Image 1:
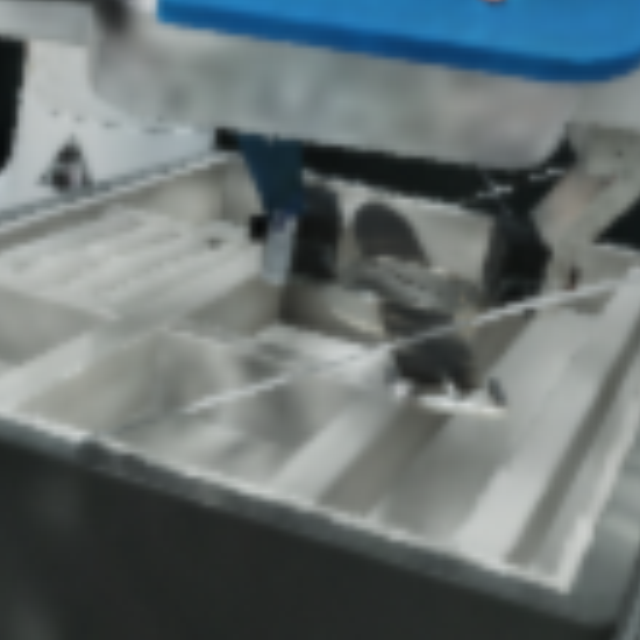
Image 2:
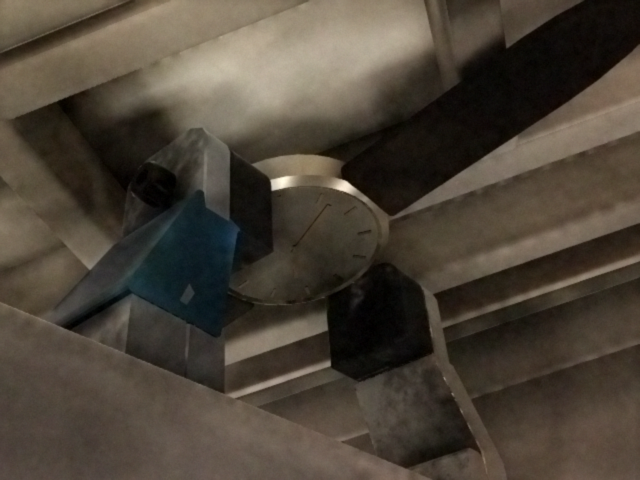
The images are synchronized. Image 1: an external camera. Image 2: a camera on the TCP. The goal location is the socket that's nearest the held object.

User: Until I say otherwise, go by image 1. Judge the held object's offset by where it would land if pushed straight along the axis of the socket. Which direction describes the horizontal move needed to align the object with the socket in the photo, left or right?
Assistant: Left

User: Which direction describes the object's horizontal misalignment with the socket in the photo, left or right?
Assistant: Right

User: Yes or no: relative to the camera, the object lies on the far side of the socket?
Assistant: No

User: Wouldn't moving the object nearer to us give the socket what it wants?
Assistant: No
